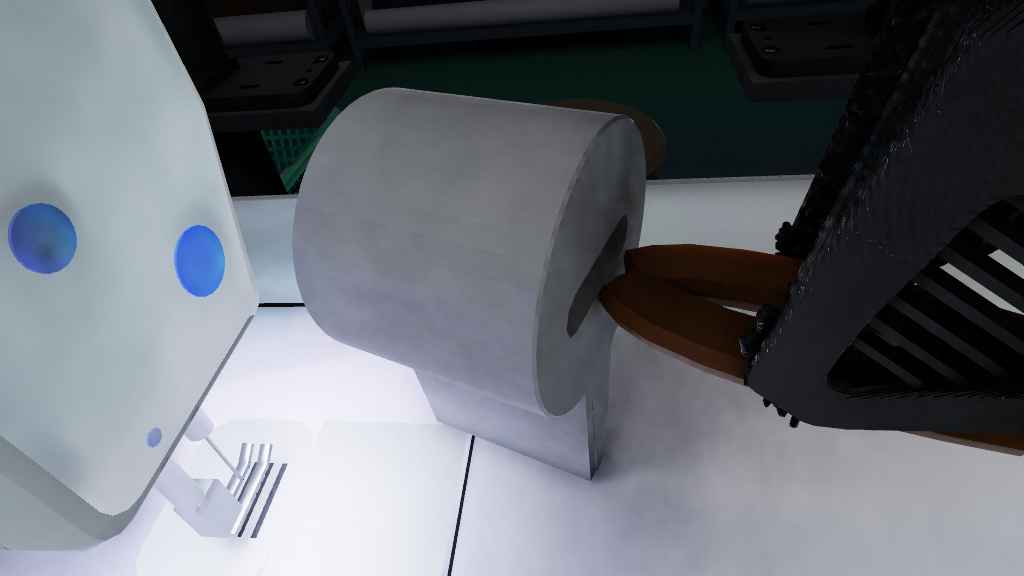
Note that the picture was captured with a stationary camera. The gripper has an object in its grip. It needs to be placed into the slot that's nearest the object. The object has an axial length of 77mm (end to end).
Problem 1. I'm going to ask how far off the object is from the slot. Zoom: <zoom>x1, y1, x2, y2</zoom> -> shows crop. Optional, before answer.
<zoom>530, 140, 840, 450</zoom>
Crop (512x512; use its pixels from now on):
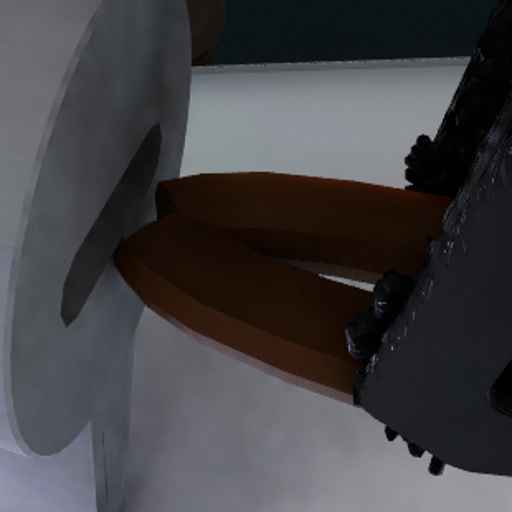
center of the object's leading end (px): (134, 228)
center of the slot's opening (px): (115, 218)
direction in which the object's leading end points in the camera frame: [-0.88, -0.25, 0.42]
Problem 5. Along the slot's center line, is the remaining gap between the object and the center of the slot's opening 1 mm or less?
yes
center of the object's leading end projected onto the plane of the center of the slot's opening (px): (131, 227)
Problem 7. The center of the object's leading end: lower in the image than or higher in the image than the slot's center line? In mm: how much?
0.7 mm lower
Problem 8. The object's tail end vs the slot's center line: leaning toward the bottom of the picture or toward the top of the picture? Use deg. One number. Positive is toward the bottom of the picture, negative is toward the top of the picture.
+1
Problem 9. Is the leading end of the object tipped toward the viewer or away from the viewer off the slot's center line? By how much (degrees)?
1° away
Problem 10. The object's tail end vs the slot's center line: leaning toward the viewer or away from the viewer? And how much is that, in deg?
1° toward
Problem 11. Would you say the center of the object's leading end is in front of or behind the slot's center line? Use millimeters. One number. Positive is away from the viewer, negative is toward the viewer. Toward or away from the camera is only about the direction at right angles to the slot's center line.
+9.1
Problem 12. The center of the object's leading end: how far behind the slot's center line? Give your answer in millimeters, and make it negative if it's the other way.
+9.1
